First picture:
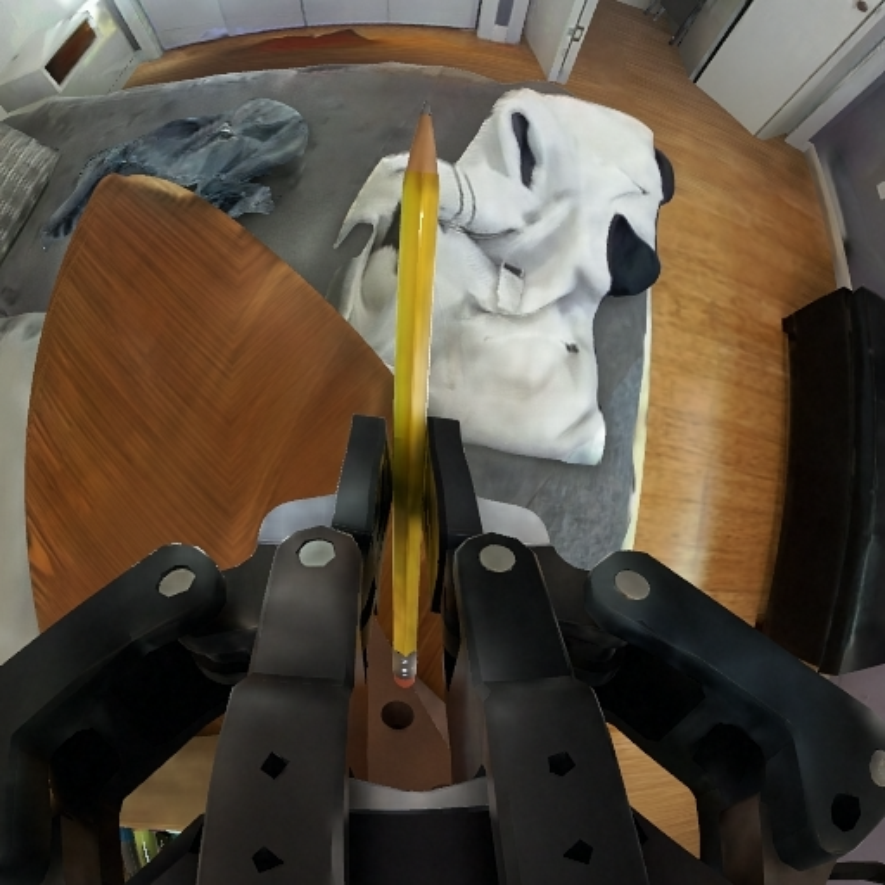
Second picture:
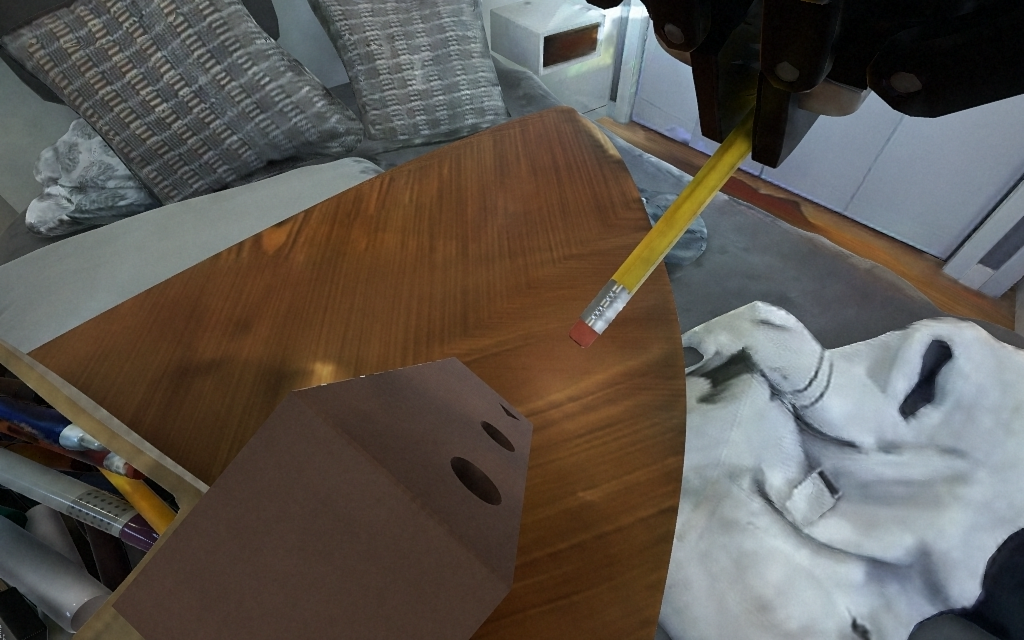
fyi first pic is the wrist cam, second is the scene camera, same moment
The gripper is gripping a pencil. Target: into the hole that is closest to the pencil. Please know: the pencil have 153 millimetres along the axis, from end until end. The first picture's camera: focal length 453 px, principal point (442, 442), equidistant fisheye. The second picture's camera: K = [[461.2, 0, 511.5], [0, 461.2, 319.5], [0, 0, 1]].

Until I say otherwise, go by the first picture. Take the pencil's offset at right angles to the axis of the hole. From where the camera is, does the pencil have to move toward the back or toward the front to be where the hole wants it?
back

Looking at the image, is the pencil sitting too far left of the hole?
No

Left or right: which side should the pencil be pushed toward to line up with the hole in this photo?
left

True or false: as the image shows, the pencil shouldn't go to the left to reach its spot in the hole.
False
